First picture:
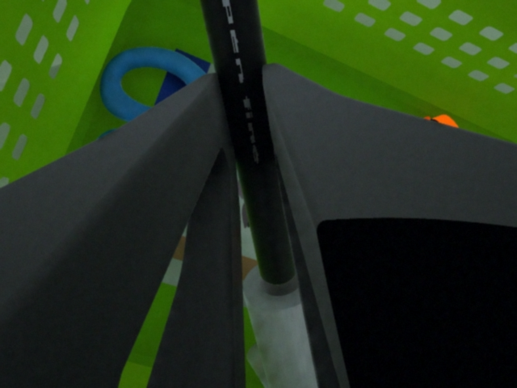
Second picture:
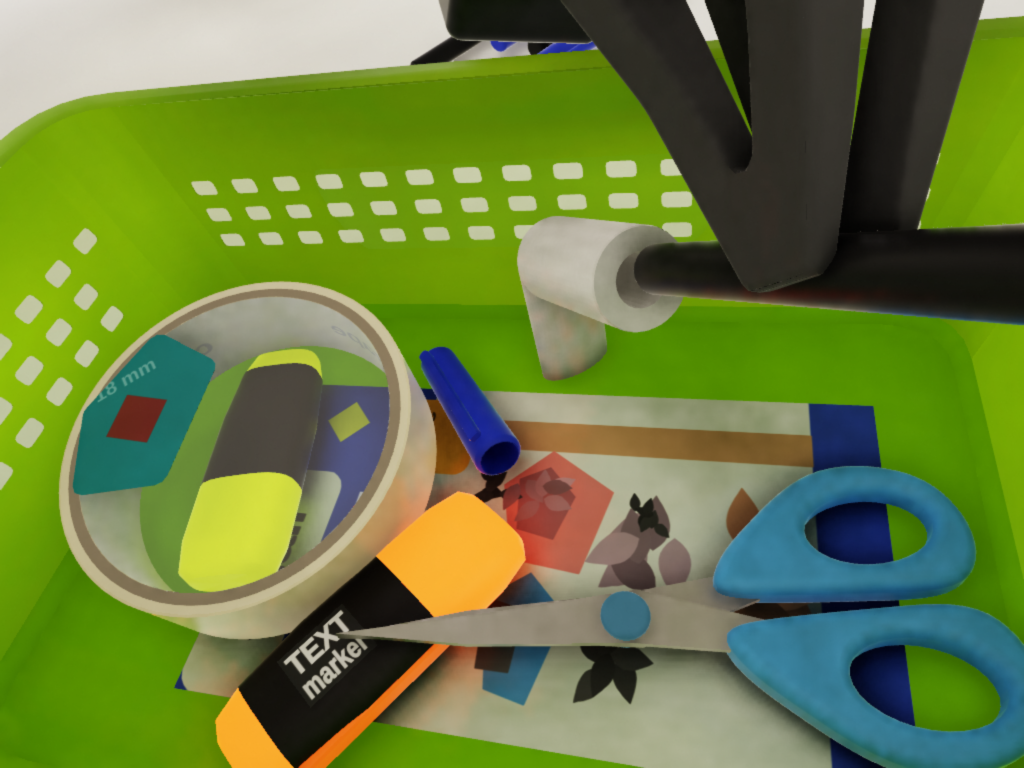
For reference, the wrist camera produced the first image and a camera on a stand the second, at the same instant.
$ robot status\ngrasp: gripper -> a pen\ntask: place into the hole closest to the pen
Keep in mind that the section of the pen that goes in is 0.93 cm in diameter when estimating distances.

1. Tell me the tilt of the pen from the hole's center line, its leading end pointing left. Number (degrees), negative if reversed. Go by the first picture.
1
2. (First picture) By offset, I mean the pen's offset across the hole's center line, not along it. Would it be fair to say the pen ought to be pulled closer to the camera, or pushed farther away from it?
pushed
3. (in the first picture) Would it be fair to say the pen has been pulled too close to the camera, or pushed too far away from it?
pulled
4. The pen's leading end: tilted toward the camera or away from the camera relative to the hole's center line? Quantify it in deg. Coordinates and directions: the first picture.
6° away
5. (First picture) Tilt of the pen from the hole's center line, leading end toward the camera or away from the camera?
away
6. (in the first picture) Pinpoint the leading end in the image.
(278, 272)
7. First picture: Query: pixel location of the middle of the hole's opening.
(280, 280)
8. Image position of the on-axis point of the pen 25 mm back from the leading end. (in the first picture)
(263, 191)
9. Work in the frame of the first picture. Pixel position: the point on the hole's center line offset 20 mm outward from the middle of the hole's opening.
(267, 217)
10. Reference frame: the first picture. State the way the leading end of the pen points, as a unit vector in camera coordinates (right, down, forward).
[0.16, 0.81, 0.56]
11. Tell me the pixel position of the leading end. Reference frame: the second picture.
(654, 269)
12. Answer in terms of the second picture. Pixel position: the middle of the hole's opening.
(642, 279)
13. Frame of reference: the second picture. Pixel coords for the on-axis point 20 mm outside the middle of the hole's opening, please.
(699, 293)
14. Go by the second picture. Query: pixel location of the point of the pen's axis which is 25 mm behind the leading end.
(731, 270)
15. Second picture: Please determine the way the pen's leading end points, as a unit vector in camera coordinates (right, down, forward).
[-0.29, -0.15, 0.94]
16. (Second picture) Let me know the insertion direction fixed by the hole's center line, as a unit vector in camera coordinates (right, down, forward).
[-0.32, -0.25, 0.91]
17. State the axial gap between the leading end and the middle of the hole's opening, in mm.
5.0
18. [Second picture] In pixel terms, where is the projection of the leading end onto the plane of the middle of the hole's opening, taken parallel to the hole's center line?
(641, 266)
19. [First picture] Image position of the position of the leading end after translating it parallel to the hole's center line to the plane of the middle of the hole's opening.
(281, 287)
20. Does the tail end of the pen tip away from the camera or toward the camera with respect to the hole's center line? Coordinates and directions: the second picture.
toward
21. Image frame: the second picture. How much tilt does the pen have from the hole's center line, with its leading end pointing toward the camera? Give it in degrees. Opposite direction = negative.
-3
